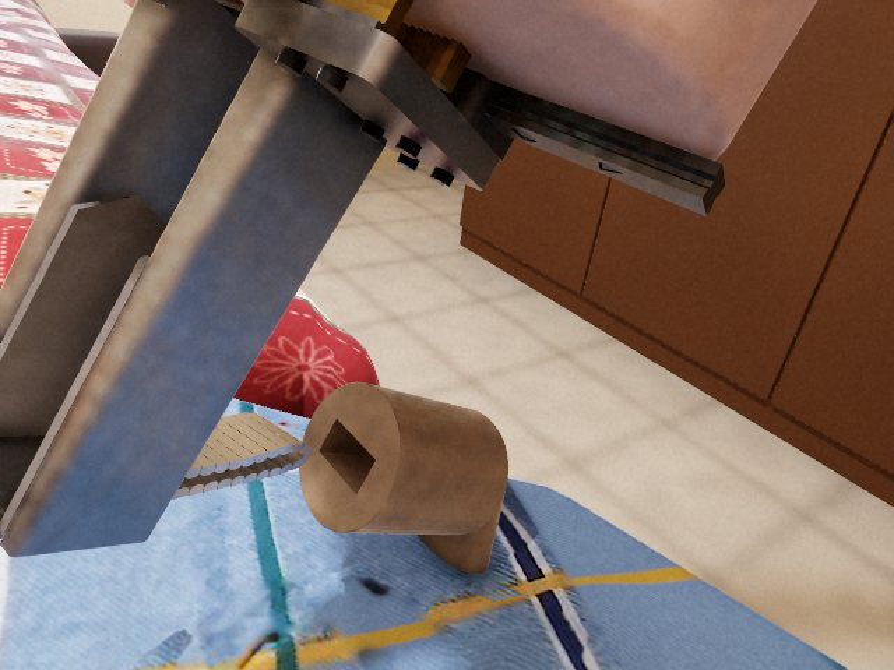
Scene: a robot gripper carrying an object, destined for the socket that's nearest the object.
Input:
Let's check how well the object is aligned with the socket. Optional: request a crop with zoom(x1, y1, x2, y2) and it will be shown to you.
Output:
zoom(100, 300, 440, 640)
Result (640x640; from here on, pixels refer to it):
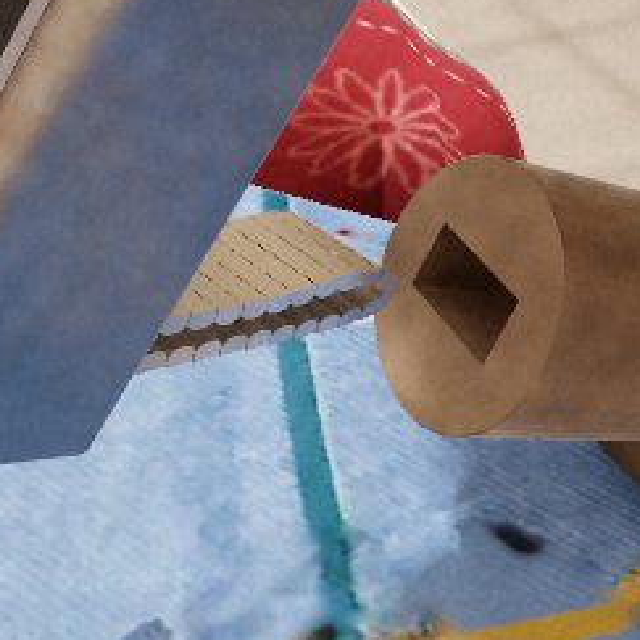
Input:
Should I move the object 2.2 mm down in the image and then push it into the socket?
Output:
Not yet. Tilt the object's back end 13 deg up in the image and 9 deg away from the camera, pivoting on its leading end. Roll it 7 deg clockwise, as seen from its back end. Then make that move, and slide it straight in.
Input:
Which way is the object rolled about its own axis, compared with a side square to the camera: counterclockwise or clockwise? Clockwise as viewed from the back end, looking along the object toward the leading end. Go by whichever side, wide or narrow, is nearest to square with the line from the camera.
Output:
Clockwise
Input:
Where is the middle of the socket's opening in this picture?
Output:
[463, 291]
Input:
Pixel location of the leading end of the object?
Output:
[351, 260]
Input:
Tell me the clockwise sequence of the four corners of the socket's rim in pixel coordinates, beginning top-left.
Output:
[445, 222], [519, 300], [482, 366], [411, 283]
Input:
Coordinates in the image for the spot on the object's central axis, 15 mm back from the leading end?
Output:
[265, 275]
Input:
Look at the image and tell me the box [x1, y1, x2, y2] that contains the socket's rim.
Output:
[411, 222, 519, 366]
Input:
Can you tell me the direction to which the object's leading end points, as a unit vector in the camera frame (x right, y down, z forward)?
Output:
[0.52, 0.01, 0.86]
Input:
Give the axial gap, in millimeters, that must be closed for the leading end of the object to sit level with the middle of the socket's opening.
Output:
21.2 mm
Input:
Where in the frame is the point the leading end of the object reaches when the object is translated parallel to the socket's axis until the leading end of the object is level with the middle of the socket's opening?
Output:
[467, 277]
